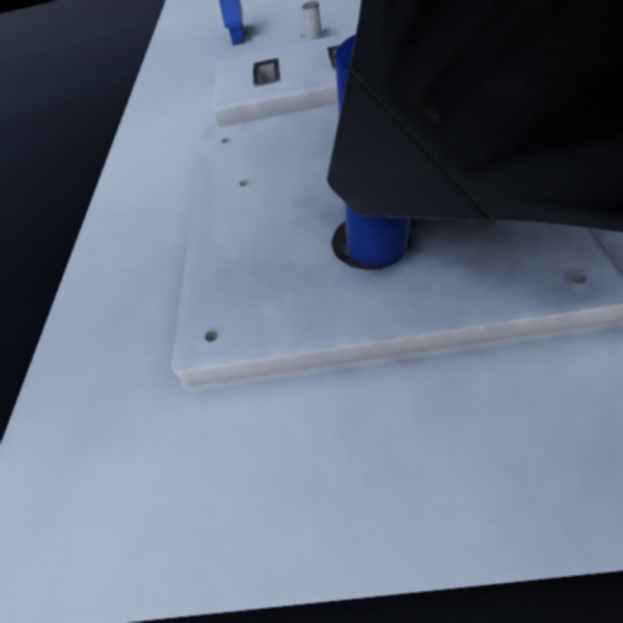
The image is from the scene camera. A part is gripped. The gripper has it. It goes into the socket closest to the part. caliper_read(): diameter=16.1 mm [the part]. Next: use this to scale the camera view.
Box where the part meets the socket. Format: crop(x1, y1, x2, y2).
crop(290, 190, 420, 320)
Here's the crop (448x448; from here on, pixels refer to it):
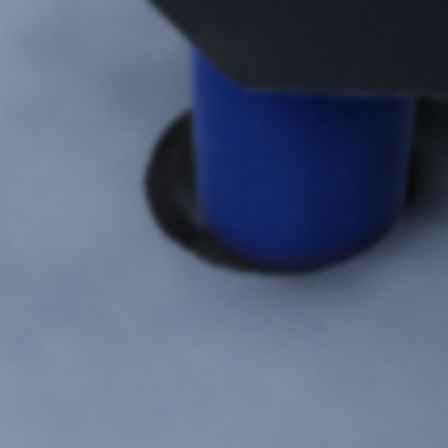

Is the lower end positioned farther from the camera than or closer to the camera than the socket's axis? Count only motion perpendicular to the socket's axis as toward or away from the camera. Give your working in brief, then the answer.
Lower end at (300, 195), socket at (279, 172)
Gap along the axis ≈ 1.4 mm
Pushed straight in, it lands at (300, 207)
Its miss has a component of 35.8 px closer to the camera
Scale that way ≈ 8.96 px/mm
Offset = 35.8 / 8.96 = 4.0 mm
Final answer: closer

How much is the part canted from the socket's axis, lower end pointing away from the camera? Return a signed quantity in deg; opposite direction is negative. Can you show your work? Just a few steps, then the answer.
If it were straight, the part would be seen about 44° from end-on
It's seen about 43° from end-on
Its top leans 44 - 43 = 1° closer to the camera, so its lower end points farther from the camera
Final answer: 1

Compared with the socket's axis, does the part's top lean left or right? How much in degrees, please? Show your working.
Lower end at (300, 195)
10 mm back along its center line: (302, 100)
If it were straight, that would be at (297, 99)
The difference has a component of 5.0 px right
At about 13.85 px/mm, that's 5.0 / 13.85 = 0.4 mm
Its top leans asin(0.4 / 10) = 2° that way, so its lower end points left
Final answer: right, 2 deg

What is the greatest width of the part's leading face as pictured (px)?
206 px

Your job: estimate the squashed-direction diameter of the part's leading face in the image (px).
149 px

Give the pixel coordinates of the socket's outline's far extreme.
(276, 100)

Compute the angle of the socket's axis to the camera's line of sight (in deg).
45 deg

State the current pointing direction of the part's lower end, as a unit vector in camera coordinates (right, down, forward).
[0.12, 0.56, 0.82]

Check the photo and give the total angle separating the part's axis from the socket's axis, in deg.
2 deg
